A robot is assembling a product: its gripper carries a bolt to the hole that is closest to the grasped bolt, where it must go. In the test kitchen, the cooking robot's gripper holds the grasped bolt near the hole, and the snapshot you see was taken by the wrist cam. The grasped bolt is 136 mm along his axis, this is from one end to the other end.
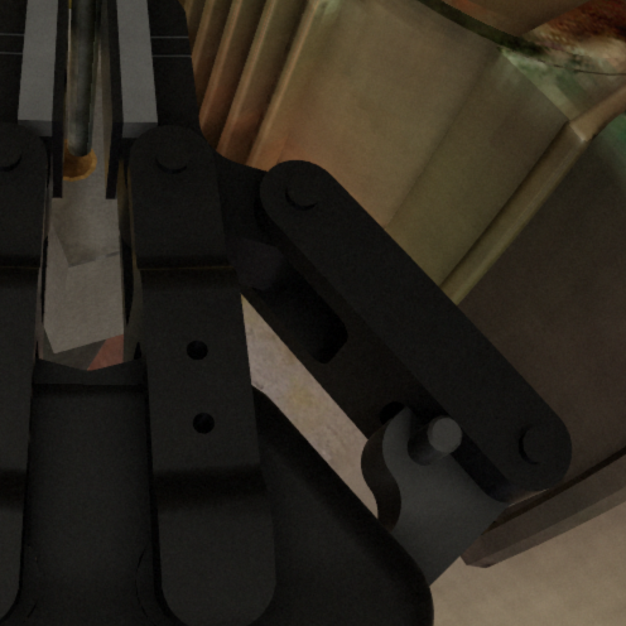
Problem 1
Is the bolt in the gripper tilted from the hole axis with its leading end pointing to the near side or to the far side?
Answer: Far side

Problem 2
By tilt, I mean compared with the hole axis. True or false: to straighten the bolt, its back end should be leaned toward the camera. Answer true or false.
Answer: false

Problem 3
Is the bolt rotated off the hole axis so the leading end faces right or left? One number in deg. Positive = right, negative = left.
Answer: +3

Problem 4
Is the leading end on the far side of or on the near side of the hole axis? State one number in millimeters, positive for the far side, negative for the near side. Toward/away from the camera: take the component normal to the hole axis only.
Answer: +2

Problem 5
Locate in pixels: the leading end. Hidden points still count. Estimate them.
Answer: (79, 146)

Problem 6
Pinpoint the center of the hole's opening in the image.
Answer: (70, 159)

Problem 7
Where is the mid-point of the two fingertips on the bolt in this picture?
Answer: (85, 21)

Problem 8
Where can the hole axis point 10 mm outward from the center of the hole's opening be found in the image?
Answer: (74, 132)

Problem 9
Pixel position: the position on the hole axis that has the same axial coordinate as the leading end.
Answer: (71, 151)

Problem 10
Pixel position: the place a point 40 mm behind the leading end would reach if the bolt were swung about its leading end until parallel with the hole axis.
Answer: (98, 20)
